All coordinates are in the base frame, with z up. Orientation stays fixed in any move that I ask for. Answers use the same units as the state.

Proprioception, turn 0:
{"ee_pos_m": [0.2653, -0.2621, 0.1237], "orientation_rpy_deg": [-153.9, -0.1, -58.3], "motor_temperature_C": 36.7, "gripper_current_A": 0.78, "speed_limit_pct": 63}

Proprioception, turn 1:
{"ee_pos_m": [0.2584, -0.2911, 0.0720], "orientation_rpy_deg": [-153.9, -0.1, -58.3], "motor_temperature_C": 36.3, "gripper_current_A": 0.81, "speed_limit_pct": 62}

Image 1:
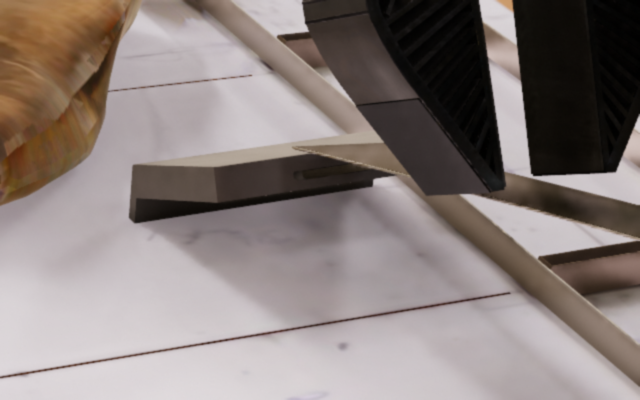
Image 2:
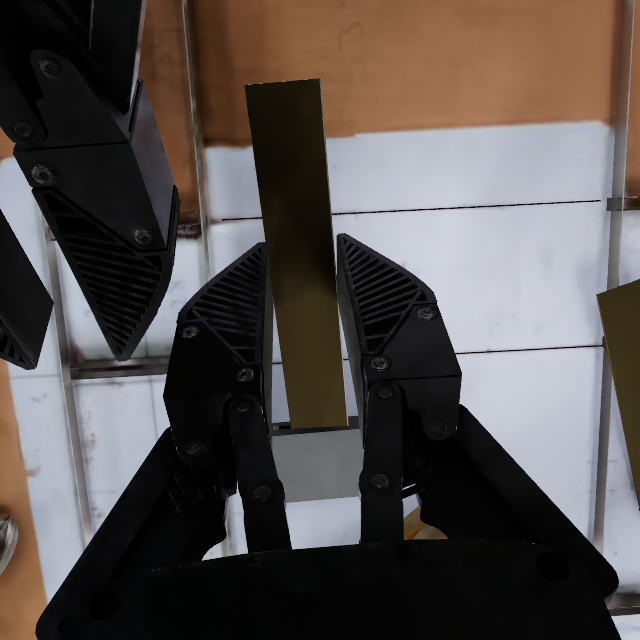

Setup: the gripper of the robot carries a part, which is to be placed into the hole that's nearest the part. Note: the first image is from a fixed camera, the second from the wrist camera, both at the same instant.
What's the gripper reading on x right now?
0.2584 m
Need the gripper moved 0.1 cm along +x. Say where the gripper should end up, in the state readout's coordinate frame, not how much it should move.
[0.2594, -0.2911, 0.0720]
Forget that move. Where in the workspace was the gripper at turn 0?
[0.2653, -0.2621, 0.1237]
